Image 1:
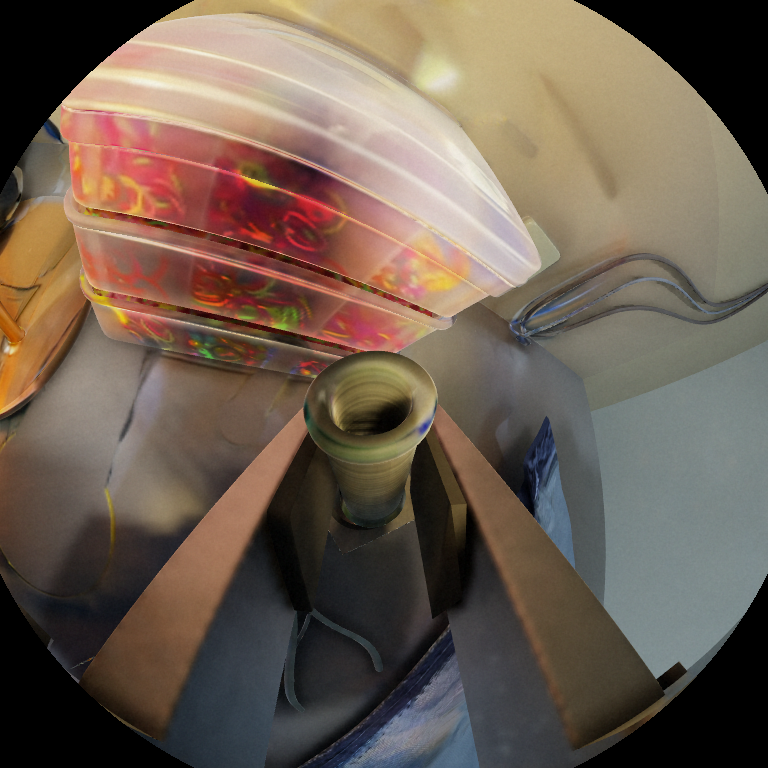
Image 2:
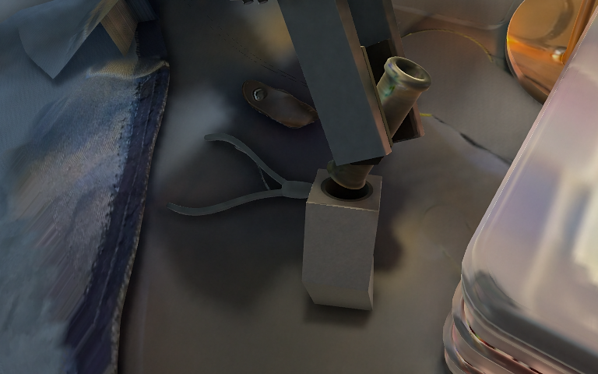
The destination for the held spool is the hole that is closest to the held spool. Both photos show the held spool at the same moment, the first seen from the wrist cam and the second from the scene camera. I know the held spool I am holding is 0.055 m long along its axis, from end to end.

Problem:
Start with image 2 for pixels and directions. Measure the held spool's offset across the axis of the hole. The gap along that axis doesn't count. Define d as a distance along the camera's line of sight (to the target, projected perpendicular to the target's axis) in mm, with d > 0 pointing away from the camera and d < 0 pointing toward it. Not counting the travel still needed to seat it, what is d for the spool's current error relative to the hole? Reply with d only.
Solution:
-2.7

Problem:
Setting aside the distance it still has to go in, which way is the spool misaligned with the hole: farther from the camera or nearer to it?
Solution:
Nearer

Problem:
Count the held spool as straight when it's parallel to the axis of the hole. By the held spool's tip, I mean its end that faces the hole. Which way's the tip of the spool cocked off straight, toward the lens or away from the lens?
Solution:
Away

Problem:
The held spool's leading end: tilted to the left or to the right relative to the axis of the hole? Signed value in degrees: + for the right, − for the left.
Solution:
-20
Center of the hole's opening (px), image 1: (364, 496)
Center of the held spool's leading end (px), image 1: (373, 497)
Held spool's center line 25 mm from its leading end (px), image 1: (369, 473)
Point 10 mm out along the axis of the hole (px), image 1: (364, 500)
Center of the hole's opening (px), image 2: (346, 187)
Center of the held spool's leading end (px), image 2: (346, 173)
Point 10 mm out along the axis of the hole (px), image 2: (348, 167)
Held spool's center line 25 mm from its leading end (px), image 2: (371, 128)
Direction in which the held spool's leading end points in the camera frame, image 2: [-0.37, 0.73, 0.58]
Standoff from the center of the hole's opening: 8.3 mm
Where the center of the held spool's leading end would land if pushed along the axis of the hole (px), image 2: (344, 190)
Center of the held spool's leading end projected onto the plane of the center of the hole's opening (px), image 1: (372, 494)

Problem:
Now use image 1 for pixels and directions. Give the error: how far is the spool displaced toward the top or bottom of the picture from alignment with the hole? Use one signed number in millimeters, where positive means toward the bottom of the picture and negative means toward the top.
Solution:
-0.6 mm

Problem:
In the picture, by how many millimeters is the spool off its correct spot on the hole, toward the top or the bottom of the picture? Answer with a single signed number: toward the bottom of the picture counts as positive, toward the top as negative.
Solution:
-0.6 mm
